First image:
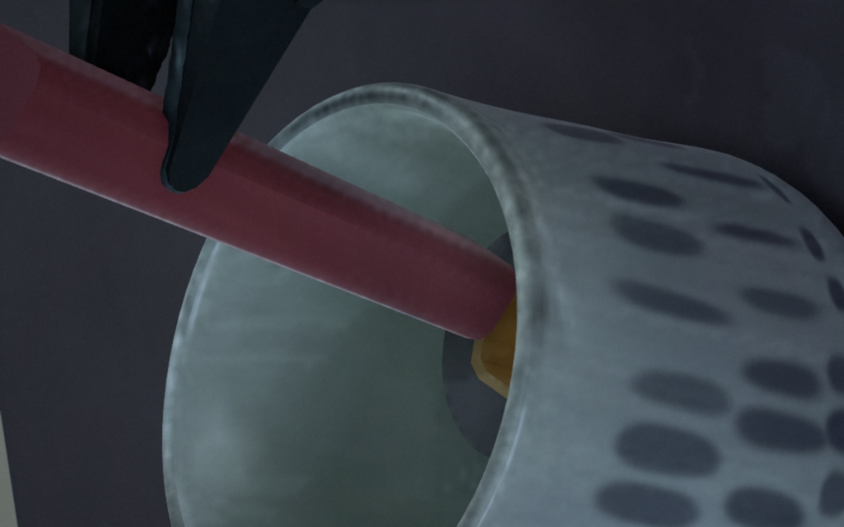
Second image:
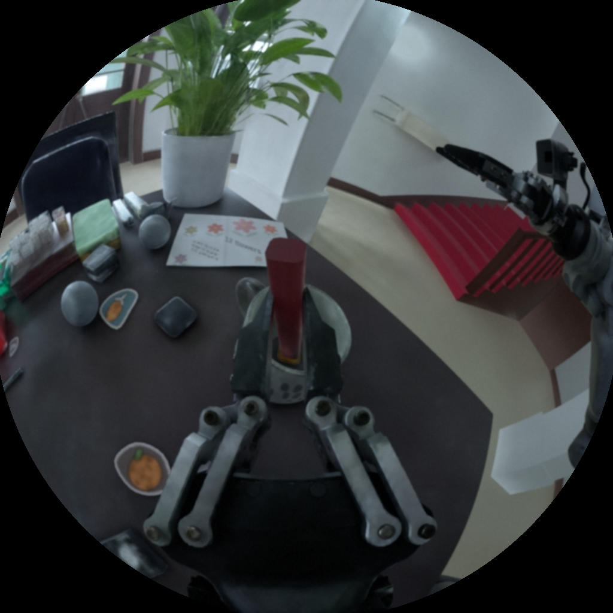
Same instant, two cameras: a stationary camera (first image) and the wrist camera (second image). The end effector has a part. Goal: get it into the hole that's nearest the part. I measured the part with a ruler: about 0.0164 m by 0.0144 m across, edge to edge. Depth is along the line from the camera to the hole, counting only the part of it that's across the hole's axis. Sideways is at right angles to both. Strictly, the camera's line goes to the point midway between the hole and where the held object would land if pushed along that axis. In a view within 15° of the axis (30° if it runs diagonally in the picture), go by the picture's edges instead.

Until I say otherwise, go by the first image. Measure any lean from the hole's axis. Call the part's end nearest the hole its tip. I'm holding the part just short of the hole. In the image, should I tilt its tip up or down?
Up
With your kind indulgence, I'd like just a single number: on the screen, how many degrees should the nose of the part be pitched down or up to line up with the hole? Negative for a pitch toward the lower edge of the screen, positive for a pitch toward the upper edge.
+4.0°
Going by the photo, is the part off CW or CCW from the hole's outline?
It's off 4.6° CW.
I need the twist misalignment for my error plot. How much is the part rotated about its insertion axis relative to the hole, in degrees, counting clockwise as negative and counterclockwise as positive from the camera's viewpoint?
-4.6°
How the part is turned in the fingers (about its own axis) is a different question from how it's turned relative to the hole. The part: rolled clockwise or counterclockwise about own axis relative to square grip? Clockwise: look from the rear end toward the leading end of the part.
Clockwise
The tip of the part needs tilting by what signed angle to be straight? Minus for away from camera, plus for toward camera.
+16.7°
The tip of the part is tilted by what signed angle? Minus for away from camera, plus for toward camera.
-16.7°
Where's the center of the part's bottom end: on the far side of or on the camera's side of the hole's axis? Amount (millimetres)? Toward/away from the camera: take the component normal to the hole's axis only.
4.3 mm to the camera's side
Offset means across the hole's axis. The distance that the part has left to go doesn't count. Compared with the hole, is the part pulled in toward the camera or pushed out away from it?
Pulled in
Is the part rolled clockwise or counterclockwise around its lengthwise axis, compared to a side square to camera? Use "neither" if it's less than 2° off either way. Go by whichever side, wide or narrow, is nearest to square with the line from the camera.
Clockwise
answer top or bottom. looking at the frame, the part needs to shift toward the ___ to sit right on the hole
bottom
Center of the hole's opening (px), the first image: (523, 339)
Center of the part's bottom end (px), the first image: (470, 288)
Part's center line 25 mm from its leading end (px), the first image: (391, 255)
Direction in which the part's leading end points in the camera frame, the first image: [0.52, 0.22, 0.82]
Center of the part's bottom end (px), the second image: (290, 351)
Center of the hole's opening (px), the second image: (289, 353)
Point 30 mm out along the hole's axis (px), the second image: (298, 339)
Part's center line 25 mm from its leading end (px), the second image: (290, 340)
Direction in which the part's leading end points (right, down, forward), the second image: [-0.05, 0.53, 0.85]
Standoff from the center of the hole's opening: 18.4 mm
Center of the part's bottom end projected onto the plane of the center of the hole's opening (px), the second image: (285, 359)
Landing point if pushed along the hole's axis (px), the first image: (548, 310)
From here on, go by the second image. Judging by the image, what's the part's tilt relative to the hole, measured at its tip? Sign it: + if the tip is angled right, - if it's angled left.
11.4°
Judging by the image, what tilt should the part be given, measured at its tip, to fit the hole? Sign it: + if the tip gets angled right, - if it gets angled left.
-11.4°
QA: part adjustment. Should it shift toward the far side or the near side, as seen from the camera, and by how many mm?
Far side, 7.5 mm
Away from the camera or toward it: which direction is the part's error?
Toward the camera.
